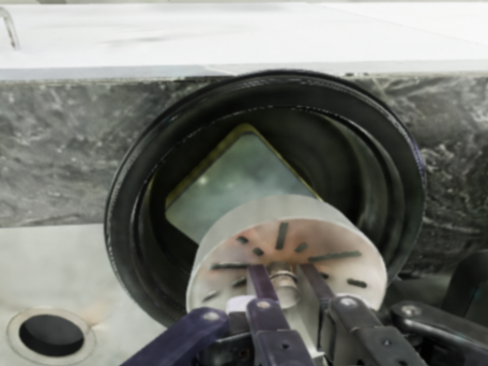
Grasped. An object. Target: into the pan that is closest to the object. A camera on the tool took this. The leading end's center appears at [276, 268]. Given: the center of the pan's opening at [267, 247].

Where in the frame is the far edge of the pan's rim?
[295, 333]
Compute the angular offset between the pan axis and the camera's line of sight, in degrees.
37 deg
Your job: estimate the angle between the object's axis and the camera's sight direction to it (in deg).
40 deg
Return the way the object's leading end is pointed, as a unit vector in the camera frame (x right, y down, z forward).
[-0.03, -0.60, 0.80]
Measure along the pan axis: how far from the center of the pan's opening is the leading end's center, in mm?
30.1 mm
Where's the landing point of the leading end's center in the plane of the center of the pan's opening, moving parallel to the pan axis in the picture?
[265, 233]
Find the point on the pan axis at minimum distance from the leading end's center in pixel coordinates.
[278, 282]
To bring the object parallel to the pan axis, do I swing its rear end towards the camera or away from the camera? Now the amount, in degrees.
away, 1 deg
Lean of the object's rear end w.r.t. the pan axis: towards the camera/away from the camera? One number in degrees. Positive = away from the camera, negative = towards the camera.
-1
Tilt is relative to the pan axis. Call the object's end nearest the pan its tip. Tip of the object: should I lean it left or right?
Left.
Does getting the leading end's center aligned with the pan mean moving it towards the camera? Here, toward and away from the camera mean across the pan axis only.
no
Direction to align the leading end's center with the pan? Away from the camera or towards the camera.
away
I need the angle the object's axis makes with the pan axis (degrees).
2 deg
